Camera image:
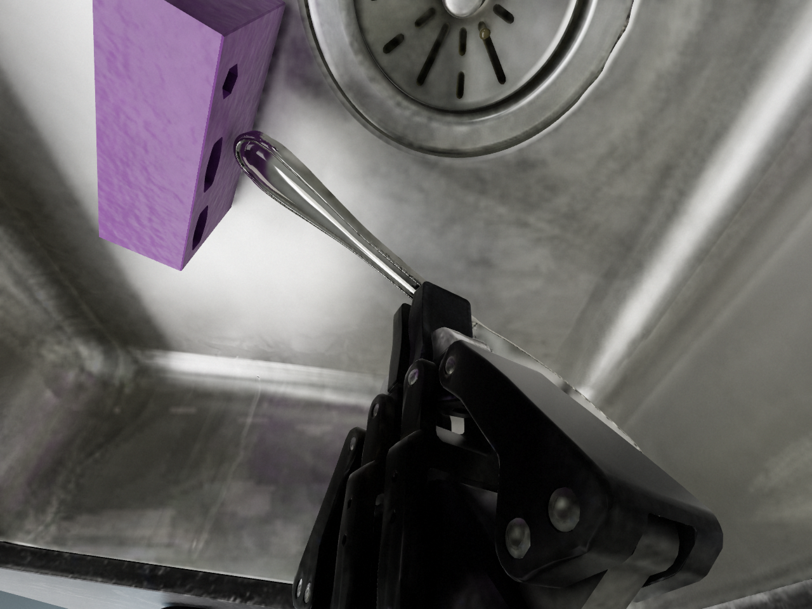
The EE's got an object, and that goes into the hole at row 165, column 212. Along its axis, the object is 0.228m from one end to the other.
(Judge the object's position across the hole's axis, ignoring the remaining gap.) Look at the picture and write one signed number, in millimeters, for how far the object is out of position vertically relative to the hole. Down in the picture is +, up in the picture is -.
-13.0 mm

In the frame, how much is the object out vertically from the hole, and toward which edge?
13.0 mm, toward the top edge

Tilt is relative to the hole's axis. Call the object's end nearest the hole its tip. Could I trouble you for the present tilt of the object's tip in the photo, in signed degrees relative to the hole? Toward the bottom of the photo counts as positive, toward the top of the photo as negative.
-12°

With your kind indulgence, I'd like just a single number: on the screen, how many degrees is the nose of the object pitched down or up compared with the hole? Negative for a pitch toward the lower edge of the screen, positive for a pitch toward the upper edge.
+12°

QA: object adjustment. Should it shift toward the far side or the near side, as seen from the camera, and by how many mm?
Near side, 6.9 mm

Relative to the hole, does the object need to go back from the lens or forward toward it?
Forward toward the lens, 6.9 mm.

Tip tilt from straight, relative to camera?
14° away from the camera.

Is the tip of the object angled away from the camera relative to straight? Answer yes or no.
yes

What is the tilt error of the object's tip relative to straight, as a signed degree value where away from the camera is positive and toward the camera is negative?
+14°
